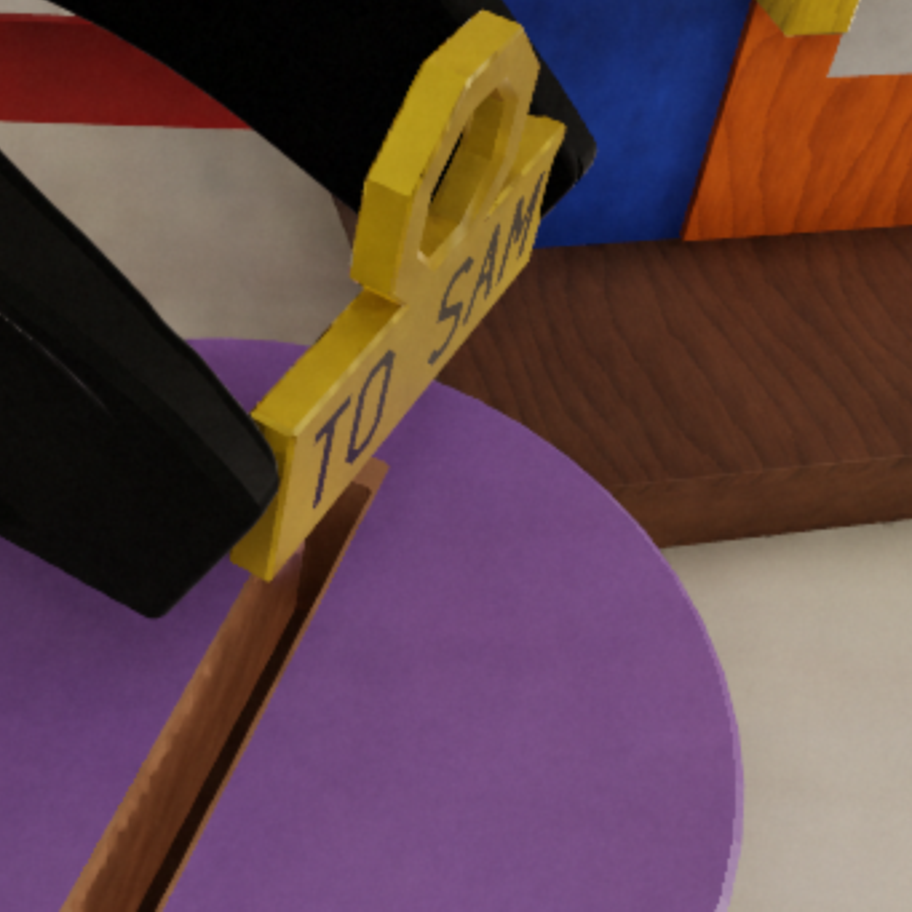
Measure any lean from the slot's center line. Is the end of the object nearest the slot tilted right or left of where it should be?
left

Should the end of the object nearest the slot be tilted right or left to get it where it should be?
right

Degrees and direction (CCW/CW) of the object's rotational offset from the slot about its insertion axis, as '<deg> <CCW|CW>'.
8 CW

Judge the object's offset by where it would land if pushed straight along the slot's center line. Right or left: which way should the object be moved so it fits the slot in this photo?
left

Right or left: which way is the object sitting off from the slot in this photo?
right

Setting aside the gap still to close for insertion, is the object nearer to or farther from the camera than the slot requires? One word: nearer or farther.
farther

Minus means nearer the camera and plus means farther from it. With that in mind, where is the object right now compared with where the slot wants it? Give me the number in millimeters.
+17 mm
